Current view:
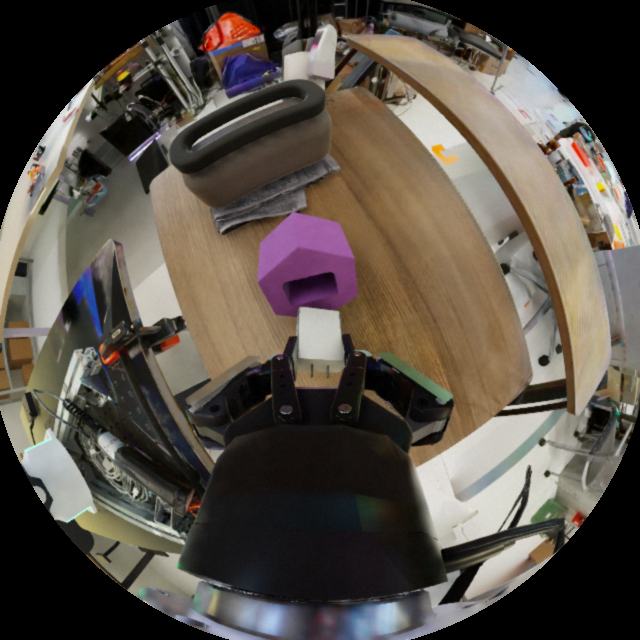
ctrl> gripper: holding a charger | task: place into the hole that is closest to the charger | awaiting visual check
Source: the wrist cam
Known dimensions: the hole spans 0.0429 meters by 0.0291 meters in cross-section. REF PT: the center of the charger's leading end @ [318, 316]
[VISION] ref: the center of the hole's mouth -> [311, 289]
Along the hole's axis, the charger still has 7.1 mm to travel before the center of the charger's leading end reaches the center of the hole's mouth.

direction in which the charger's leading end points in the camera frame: [-0.01, -0.80, 0.59]
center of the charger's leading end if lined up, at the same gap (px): [312, 295]
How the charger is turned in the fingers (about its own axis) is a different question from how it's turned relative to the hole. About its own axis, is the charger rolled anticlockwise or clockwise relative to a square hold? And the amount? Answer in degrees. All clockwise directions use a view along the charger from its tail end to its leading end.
clockwise, 11°
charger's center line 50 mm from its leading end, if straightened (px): [328, 367]
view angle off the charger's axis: 53°
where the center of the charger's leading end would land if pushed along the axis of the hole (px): [317, 310]
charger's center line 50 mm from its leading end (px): [319, 368]
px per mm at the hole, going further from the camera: 0.9
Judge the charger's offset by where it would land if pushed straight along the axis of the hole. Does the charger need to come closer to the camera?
Yes.
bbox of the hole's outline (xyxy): [280, 270, 338, 306]
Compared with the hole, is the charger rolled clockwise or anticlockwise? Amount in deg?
clockwise, 19°
